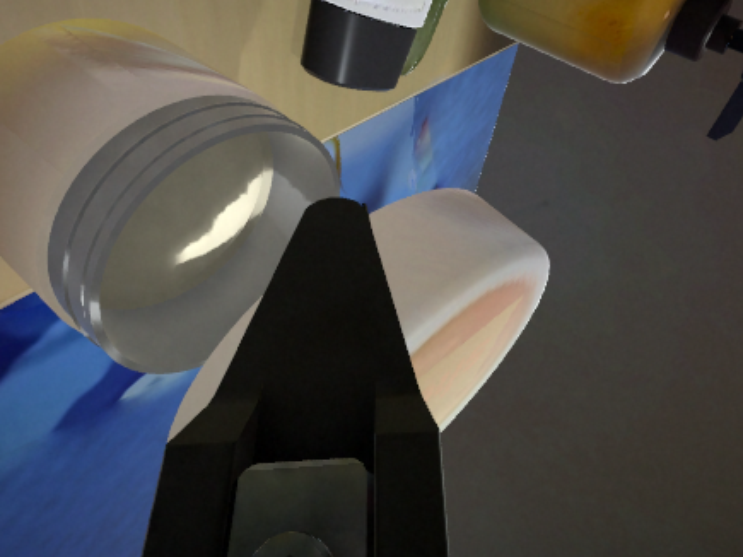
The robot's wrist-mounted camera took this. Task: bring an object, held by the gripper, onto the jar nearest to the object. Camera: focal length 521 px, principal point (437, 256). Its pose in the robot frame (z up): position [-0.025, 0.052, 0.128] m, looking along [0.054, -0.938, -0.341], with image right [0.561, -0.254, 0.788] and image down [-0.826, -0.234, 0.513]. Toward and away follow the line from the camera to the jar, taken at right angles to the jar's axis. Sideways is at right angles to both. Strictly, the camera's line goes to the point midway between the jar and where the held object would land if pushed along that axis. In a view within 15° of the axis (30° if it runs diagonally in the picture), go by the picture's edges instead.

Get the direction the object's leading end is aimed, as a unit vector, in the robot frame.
[0.13, -0.03, -0.99]
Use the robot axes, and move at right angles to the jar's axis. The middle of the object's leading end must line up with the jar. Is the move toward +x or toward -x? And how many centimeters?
0.16 cm -x
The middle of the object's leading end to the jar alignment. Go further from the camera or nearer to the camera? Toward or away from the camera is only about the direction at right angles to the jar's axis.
Further
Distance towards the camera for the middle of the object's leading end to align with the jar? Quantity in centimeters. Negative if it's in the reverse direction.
-0.80
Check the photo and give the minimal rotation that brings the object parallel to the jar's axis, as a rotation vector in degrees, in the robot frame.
[2, 8, 0]
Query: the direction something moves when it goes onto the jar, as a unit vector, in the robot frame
[0.00, 0.00, -1.00]
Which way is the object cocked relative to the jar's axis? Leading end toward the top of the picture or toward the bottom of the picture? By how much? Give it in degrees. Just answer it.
7.9 deg up
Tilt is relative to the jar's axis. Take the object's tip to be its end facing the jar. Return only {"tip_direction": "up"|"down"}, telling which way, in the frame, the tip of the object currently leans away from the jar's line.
{"tip_direction": "up"}
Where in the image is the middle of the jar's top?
(239, 256)
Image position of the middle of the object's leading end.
(357, 347)
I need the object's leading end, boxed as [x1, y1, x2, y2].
[163, 186, 489, 495]
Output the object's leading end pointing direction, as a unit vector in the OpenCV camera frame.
[-0.70, -0.61, 0.37]
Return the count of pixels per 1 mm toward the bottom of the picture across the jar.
4.7
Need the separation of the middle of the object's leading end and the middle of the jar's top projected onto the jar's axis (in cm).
3.82
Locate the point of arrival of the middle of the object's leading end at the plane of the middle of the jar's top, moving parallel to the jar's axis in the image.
(220, 240)
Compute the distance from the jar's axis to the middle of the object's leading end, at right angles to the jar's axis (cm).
0.80
